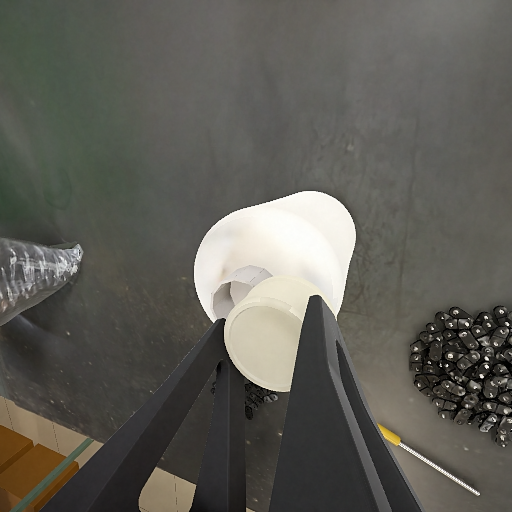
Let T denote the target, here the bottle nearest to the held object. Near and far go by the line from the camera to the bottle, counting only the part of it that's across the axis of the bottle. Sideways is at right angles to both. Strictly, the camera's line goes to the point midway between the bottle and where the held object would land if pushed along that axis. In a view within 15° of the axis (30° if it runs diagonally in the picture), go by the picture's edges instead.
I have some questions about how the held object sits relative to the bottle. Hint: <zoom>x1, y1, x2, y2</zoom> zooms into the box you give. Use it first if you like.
<zoom>170, 160, 460, 450</zoom>
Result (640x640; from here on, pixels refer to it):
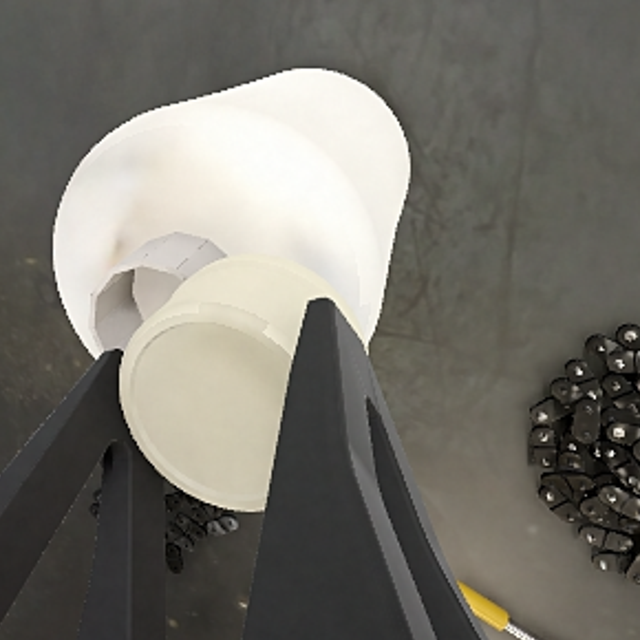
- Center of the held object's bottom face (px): (263, 350)
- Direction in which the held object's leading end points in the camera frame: [0.40, -0.21, 0.89]
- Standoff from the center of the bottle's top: 0.0079 m
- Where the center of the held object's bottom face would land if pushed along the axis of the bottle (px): (272, 332)
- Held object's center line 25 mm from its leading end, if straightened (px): (225, 421)
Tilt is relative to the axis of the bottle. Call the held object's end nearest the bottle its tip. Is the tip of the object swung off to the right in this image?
Yes.
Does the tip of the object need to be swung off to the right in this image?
No.
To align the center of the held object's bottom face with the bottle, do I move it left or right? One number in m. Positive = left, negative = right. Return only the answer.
0.0210
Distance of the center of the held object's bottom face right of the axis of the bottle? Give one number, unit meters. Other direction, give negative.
0.0210
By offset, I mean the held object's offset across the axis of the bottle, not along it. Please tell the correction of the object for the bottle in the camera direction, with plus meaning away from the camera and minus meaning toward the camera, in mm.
+17.8 mm
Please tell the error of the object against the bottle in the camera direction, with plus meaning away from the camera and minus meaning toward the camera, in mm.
-17.8 mm
